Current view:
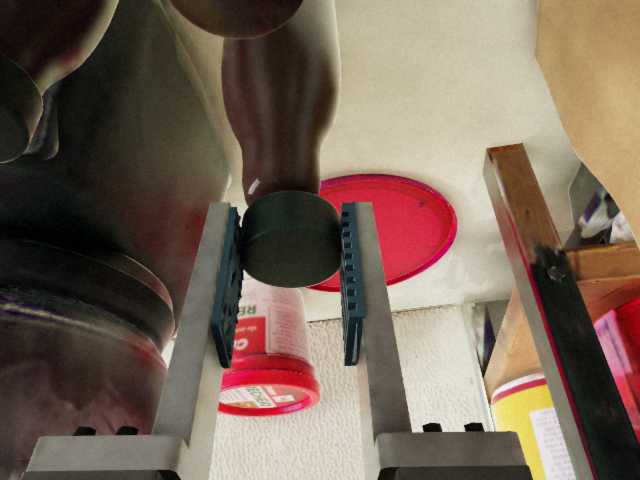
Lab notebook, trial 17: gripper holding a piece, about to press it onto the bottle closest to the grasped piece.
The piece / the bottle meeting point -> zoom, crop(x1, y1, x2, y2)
crop(180, 140, 350, 310)
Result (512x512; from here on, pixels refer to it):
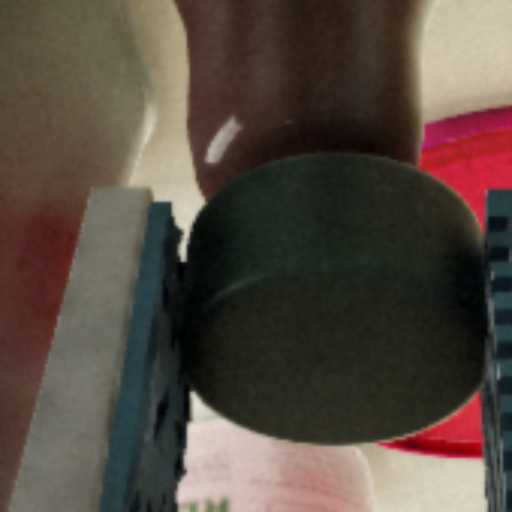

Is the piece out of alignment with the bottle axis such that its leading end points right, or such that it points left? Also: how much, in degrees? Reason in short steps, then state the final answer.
Leading end at [336, 252]
10 mm back along its center line: [337, 327]
If it were straight, that would be at [338, 331]
The difference has a component of 0.7 px left
At about 9.81 px/mm, that's 0.7 / 9.81 = 0.1 mm
Its rear end leans asin(0.1 / 10) = 1° that way, so its leading end points right
Answer: 1 degree right

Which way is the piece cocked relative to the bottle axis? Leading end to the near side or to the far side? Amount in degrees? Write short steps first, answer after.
If it were straight, the piece would be seen about 55° from end-on
It's seen about 50° from end-on
Its rear end leans 55 - 50 = 5° to the near side, so its leading end points to the far side
Answer: 5 degrees to the far side

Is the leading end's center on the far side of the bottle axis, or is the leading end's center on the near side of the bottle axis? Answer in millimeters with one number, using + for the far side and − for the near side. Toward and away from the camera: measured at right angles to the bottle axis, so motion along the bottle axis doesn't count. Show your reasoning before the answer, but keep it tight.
Leading end at [336, 252], bottle at [306, 193]
Gap along the axis ≈ 10.6 mm
Pushed straight on, it lands at [335, 173]
Its miss has a component of 19.4 px to the near side
Scale that way ≈ 5.58 px/mm
Offset = 19.4 / 5.58 = 3.5 mm
Answer: -3.5

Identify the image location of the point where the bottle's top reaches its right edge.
[402, 192]

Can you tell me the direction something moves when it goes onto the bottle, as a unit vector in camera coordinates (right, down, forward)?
[-0.04, -0.83, 0.55]

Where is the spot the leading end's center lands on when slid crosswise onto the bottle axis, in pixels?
[306, 271]

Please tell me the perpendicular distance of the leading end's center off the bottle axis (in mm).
4.7
